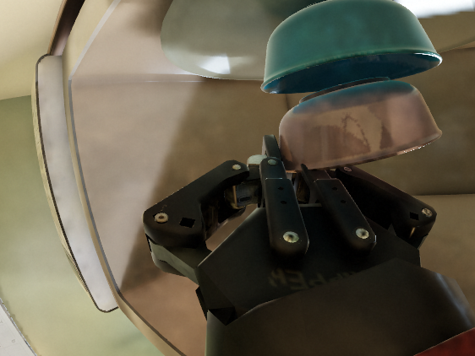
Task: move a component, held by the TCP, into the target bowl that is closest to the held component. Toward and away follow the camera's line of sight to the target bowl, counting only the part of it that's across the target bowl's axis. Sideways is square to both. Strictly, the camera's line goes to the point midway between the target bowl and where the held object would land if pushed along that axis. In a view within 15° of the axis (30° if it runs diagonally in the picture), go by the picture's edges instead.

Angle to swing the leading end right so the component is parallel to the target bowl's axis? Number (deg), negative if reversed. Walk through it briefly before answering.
Leading end at (344, 90)
30 mm back along its center line: (355, 133)
If it were straight, that would be at (351, 134)
The difference has a component of 4.0 px right
At about 1.44 px/mm, that's 4.0 / 1.44 = 2.8 mm
Its back end leans asin(2.8 / 30) = 5° that way, so its leading end points left
Answer: 5
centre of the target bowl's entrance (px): (351, 76)
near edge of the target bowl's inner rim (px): (350, 57)
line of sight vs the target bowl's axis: 82°
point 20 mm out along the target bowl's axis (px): (357, 108)
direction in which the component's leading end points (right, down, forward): [-0.24, -0.97, -0.03]
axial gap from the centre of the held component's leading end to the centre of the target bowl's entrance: 6.3 mm
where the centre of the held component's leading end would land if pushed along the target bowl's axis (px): (342, 80)
